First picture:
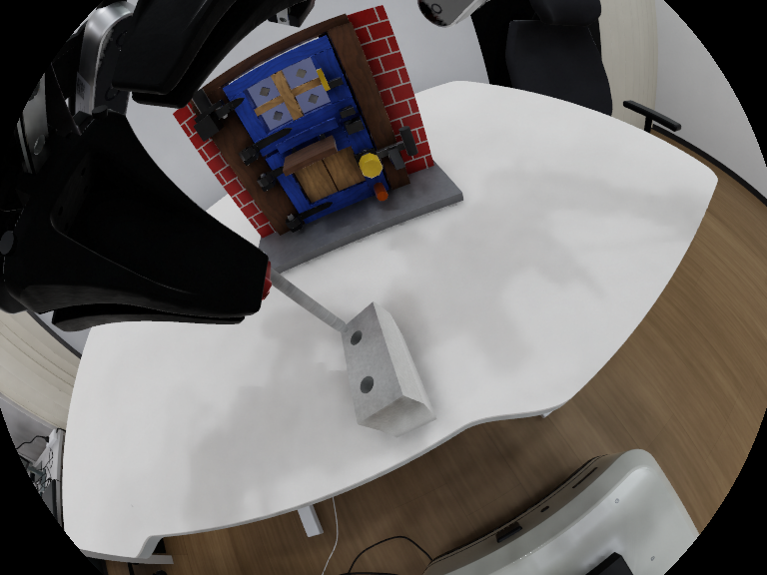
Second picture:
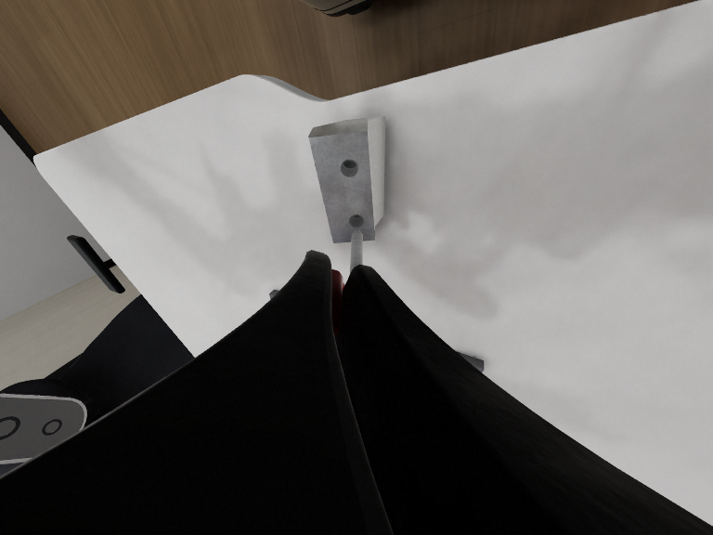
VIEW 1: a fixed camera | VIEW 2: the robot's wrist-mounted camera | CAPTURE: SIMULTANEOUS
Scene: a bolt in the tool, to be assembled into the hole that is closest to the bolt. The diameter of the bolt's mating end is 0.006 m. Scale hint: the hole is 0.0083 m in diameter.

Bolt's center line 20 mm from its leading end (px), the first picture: (316, 309)
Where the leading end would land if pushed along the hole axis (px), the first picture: (355, 335)
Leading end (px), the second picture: (357, 230)
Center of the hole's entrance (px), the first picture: (356, 337)
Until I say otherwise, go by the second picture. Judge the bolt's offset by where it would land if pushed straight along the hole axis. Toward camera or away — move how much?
2.0 mm toward the camera.
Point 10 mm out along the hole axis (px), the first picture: (341, 329)
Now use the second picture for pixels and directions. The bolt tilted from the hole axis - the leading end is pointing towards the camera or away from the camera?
Towards
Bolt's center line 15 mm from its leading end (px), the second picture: (356, 250)
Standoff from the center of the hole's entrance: 6.1 mm
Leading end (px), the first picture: (346, 330)
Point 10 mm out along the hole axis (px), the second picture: (356, 232)
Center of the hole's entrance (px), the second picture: (356, 221)
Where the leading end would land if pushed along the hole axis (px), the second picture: (357, 224)
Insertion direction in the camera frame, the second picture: [0.02, -0.71, 0.71]
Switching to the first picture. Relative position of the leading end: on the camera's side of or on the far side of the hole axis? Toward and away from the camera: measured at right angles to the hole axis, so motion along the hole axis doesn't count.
Far side
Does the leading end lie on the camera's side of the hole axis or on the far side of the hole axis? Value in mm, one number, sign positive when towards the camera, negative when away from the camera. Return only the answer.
-1.9
